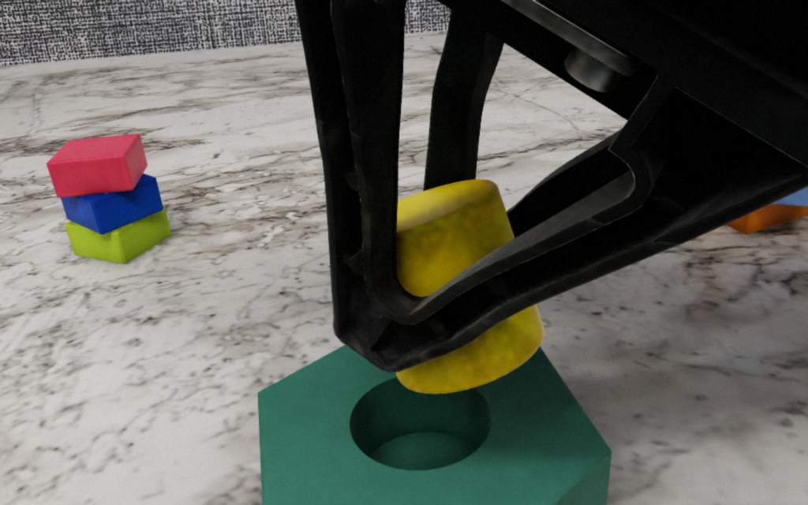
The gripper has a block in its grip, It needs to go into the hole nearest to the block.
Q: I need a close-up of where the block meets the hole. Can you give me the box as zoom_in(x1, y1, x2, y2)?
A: zoom_in(310, 55, 760, 505)
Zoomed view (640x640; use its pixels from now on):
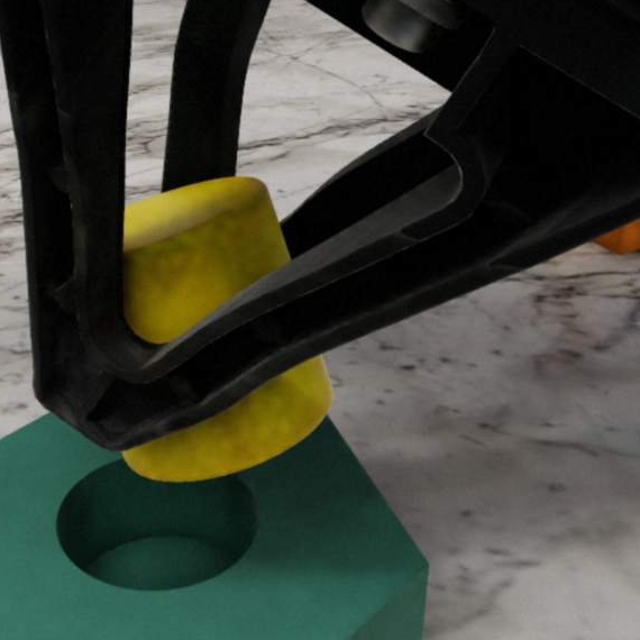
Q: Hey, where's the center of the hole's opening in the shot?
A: [157, 515]
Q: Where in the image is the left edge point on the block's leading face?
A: [125, 456]
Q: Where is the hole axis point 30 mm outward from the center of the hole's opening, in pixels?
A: [145, 351]
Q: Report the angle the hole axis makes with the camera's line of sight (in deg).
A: 49°
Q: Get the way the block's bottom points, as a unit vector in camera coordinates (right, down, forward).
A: [0.34, 0.91, 0.25]
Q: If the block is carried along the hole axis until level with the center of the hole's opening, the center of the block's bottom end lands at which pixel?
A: [231, 550]
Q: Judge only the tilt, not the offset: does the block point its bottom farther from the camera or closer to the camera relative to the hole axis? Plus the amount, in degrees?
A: closer, 11°
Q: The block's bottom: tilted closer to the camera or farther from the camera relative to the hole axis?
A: closer
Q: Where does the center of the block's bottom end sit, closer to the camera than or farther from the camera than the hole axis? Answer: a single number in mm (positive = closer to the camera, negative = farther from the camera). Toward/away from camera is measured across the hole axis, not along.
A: 8.2
